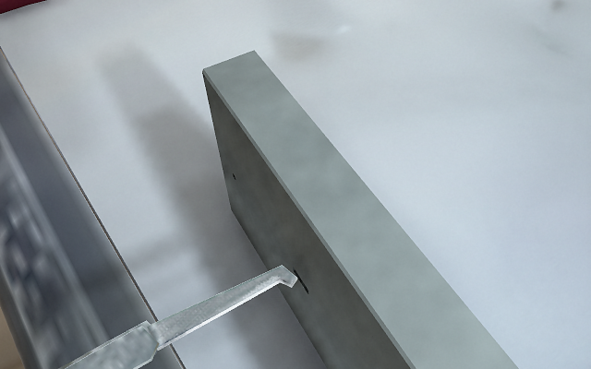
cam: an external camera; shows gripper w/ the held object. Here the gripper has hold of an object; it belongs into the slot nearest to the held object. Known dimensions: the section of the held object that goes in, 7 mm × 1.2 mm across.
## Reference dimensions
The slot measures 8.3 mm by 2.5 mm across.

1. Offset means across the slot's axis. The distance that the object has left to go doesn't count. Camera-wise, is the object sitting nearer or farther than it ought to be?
nearer
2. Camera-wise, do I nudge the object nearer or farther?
farther
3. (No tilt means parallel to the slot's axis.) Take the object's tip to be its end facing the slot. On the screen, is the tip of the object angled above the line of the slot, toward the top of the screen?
Yes
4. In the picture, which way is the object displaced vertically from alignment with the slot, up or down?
Up
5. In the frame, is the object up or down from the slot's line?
It's up from the line in the frame.
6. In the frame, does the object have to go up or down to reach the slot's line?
It has to go down in the frame.
